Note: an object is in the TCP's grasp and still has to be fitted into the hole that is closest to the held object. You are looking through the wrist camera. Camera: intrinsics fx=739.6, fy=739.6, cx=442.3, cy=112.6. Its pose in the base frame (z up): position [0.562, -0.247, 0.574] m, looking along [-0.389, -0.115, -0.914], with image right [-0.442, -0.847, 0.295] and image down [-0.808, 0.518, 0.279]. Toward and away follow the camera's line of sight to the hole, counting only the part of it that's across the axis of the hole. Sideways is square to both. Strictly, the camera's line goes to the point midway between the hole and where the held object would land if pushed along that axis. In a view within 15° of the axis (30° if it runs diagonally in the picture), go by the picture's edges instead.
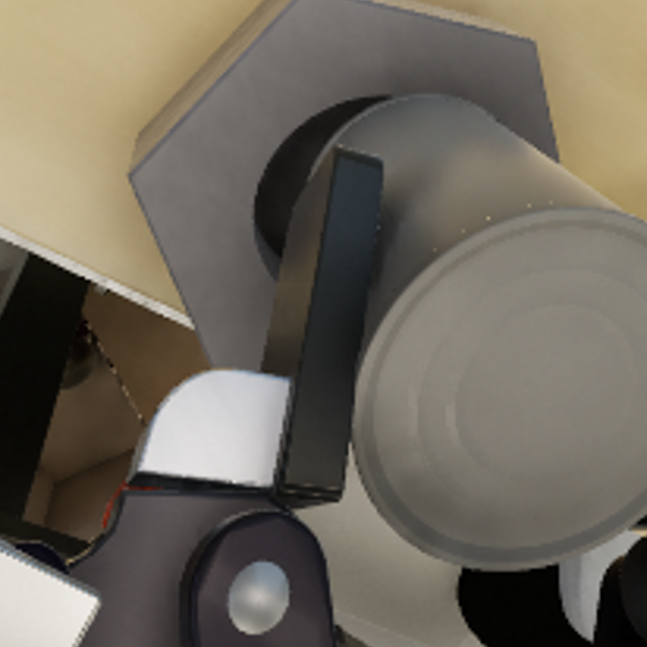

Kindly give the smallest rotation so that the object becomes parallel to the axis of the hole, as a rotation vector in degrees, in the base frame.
[0, -5, 0]
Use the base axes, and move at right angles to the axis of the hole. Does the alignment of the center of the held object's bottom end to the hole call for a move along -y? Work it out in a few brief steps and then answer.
Move right ≈ -7.3 mm, along [-0.01, -1.00, 0.00]
Move to the far side ≈ -2.1 mm, along [-1.00, 0.01, 0.00]
y: -7.3 × -1.0 + -2.1 × 0.01 = 7.3 mm
So: No
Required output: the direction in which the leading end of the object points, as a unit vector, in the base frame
[-0.09, 0.00, -1.00]
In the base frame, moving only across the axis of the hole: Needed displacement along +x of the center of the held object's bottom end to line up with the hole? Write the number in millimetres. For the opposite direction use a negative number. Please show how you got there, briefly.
Move right ≈ -7.3 mm, along [-0.01, -1.00, 0.00]
Move to the far side ≈ -2.1 mm, along [-1.00, 0.01, 0.00]
x: -7.3 × -0.01 + -2.1 × -1.0 = 2.2 mm
So: 2.2
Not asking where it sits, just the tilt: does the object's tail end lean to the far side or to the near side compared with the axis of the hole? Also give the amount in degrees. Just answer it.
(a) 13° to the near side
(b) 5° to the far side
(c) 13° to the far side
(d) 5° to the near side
d
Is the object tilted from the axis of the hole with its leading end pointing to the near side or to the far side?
Far side
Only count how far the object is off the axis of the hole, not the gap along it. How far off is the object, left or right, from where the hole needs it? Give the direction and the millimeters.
7.3 mm right
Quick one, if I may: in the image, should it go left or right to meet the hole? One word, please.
left
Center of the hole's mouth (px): (376, 211)
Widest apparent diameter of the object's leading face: 233 px
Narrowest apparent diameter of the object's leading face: 213 px
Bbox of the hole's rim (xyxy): [253, 96, 489, 318]
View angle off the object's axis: 23°
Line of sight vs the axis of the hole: 27°
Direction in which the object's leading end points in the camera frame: [-0.25, -0.21, 0.94]
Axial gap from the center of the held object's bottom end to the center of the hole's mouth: 3.6 mm
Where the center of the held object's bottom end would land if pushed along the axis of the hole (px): (415, 199)
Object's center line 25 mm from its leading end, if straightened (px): (463, 271)
